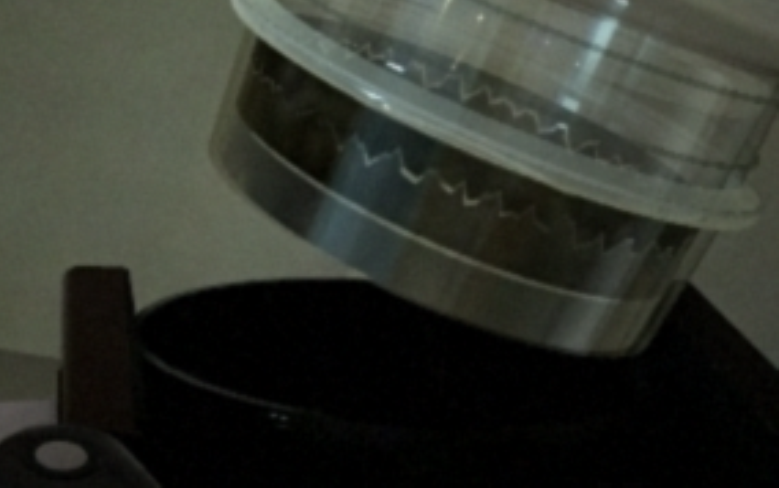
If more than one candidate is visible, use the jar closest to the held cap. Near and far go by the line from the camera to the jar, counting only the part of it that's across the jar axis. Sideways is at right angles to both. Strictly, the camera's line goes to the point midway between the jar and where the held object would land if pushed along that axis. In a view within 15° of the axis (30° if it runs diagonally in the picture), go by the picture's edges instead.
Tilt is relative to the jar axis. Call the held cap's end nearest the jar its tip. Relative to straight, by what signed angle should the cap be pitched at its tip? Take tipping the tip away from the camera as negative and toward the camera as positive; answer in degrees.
+3°

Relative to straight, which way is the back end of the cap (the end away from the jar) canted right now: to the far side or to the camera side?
Camera side

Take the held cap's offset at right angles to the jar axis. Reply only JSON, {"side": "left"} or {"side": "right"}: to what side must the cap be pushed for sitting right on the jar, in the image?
{"side": "left"}

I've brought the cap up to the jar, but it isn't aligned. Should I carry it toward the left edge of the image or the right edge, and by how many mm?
The left edge, 2 mm

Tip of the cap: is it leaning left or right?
Left.

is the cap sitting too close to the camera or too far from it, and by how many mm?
too close to the camera, 7 mm
